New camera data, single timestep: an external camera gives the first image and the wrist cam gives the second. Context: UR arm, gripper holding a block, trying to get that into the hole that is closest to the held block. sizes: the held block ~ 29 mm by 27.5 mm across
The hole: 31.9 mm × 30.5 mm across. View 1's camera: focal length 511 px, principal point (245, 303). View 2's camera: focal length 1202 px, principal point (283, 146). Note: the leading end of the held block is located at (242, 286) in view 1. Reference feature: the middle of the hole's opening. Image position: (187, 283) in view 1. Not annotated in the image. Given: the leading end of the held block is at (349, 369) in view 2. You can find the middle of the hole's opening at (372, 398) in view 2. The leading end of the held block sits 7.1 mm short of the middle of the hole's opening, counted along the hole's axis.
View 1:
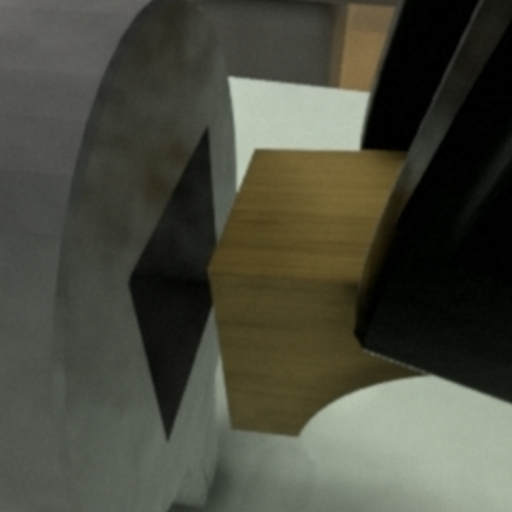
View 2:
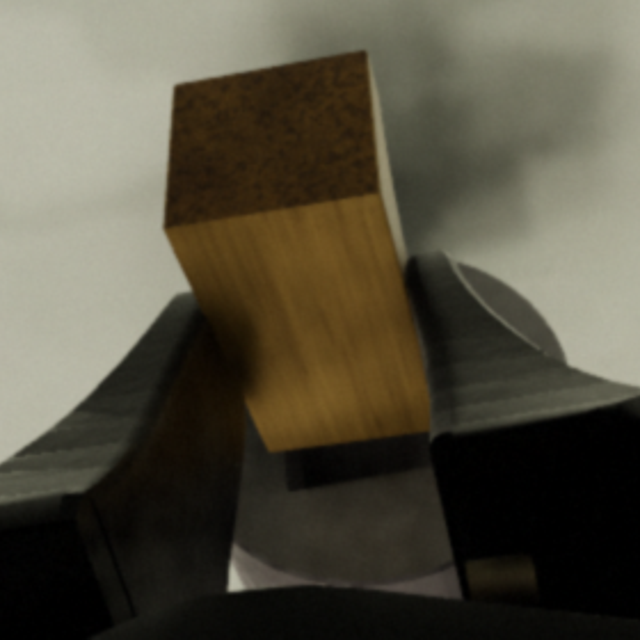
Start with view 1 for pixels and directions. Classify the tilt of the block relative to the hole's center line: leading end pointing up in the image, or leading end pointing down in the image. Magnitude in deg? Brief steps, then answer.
Leading end at (242, 286)
10 mm back along its center line: (314, 291)
If it were straight, that would be at (314, 294)
The difference has a component of 3.6 px up in the image
At about 7.36 px/mm, that's 3.6 / 7.36 = 0.5 mm
Its back end leans asin(0.5 / 10) = 3° that way, so its leading end points down in the image
=> Down, 3°

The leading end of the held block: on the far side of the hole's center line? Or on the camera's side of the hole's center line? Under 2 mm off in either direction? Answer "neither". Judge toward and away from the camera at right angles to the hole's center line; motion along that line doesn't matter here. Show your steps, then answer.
View 1: leading end at (242, 286), hole at (187, 283)
View 2: leading end at (349, 369), hole at (372, 398)
Let g be the gap along the axis, d the offset away from view 1's camera, and s the offset downward in view 1
s ≈ -0.6 mm
In view 1 it looks 7.5 mm out along the axis: 0.97 g + 0.25 d = 7.5
In view 2 it looks -2.2 mm across the axis (right is positive): -0.62 d + 0.79 s = -2.2
Solving: g = 7.0 mm, d = 2.8 mm
=> Far side

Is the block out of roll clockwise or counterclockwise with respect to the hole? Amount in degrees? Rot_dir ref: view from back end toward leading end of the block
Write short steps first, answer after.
Across its leading end, its midline runs from (234, 199) to (248, 353)
Matched to the hole, that would run from (233, 202) to (249, 349)
So it's rolled about 4° clockwise
=> Clockwise, 4°

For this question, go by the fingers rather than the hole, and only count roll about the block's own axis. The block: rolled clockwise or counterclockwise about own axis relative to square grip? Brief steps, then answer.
Across its leading end, its midline runs from (234, 199) to (248, 353)
Square in the fingers, that would run from (234, 201) to (249, 350)
So it's rolled about 2° clockwise
=> Clockwise

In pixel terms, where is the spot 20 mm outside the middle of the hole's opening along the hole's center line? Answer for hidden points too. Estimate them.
(336, 301)

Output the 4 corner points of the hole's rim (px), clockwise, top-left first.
(208, 122), (219, 284), (167, 444), (127, 281)

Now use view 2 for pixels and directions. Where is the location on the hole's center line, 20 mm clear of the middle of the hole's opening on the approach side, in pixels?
(350, 326)

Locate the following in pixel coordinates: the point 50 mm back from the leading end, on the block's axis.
(282, 175)

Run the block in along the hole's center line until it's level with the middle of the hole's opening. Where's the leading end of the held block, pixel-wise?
(357, 394)

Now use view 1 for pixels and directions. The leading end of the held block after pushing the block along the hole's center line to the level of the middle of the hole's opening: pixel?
(193, 280)

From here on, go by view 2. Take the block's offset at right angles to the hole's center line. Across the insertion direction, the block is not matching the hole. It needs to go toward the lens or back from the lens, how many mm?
Toward the lens, 1.9 mm.

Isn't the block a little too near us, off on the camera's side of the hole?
No
